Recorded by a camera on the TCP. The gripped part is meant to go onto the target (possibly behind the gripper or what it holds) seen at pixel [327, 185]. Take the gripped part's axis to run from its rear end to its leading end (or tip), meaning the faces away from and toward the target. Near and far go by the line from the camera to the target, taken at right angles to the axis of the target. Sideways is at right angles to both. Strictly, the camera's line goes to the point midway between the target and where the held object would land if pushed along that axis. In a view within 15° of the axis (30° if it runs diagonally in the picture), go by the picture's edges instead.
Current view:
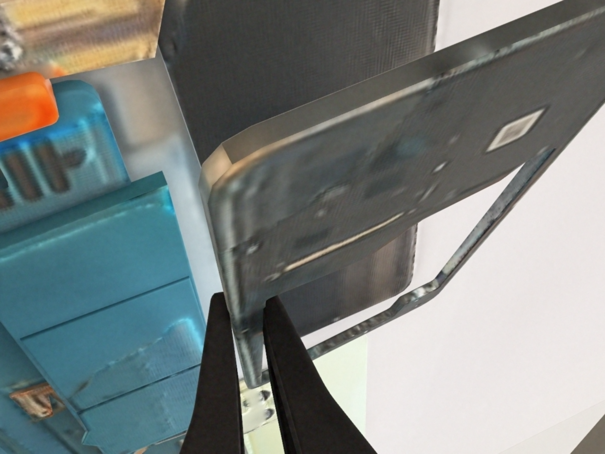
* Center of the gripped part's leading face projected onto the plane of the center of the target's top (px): (324, 180)

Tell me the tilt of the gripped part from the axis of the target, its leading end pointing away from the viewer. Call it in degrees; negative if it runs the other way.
-18
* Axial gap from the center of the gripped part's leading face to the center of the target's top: 33.5 mm
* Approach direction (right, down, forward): [-0.40, -0.67, 0.62]
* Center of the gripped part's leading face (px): (377, 259)

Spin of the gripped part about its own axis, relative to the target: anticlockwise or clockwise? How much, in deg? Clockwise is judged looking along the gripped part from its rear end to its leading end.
1° clockwise

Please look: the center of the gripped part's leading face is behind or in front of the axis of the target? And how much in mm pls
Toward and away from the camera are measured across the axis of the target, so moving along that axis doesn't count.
2.9 mm in front
